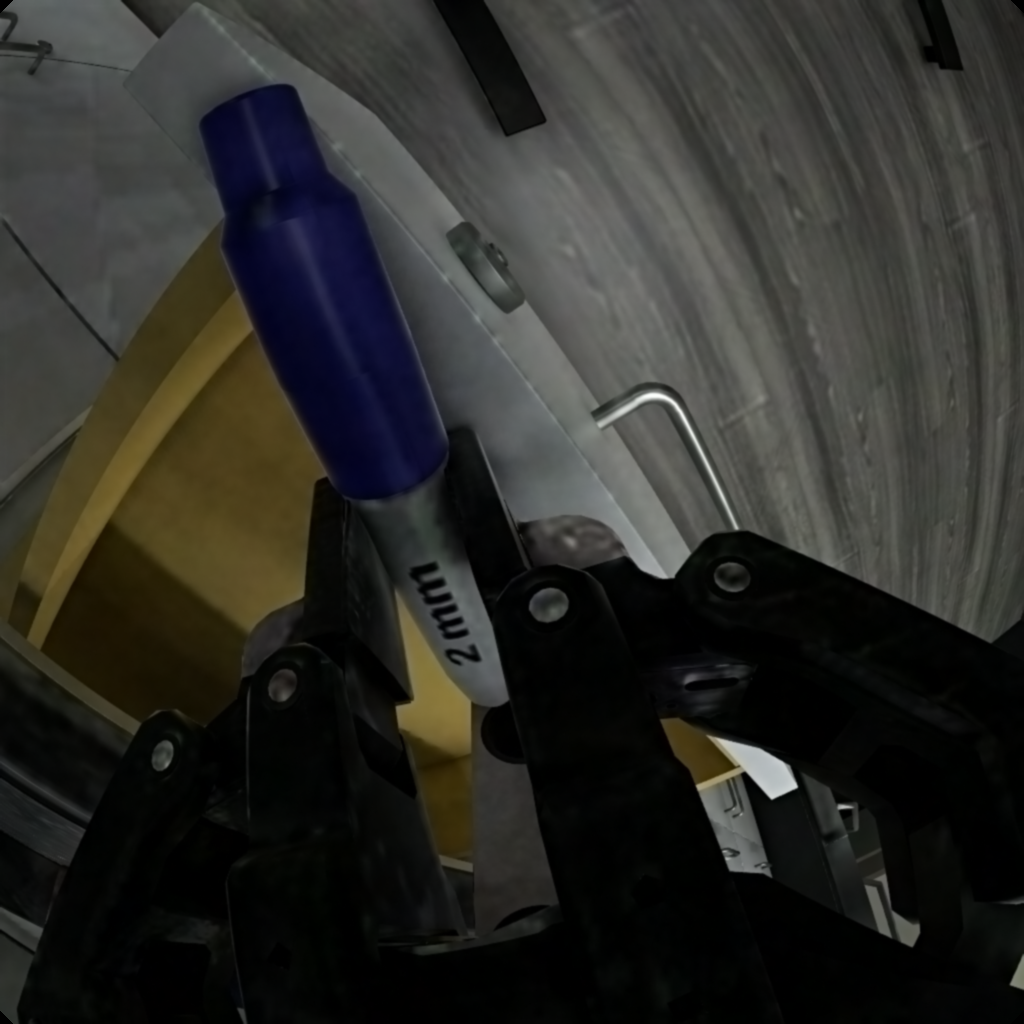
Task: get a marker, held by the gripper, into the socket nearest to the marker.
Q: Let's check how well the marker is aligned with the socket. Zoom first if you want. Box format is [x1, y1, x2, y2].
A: [370, 480, 670, 780]
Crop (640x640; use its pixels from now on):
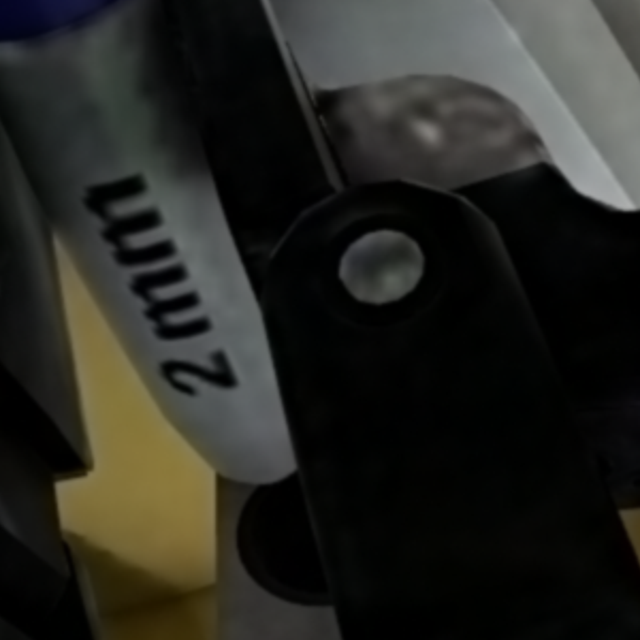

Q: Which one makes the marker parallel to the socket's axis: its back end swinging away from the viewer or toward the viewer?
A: Away

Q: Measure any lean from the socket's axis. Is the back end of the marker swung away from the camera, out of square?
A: No

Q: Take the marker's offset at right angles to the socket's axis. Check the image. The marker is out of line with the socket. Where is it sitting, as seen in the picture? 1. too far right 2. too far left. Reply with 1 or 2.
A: 2

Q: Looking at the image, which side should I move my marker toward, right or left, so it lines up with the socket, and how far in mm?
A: Right, 3 mm

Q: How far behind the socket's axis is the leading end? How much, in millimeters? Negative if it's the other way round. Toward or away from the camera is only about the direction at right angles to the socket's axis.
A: 8

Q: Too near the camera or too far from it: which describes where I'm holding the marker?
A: Too far from it.
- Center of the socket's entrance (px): [326, 527]
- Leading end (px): [266, 451]
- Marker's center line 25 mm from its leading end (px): [219, 358]
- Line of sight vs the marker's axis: 29 degrees
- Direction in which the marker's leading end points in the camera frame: [0.19, 0.72, 0.67]

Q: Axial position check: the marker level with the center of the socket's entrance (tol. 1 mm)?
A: No
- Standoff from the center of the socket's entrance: 11 mm
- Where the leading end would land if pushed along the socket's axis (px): [284, 490]
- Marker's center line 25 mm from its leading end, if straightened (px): [219, 339]
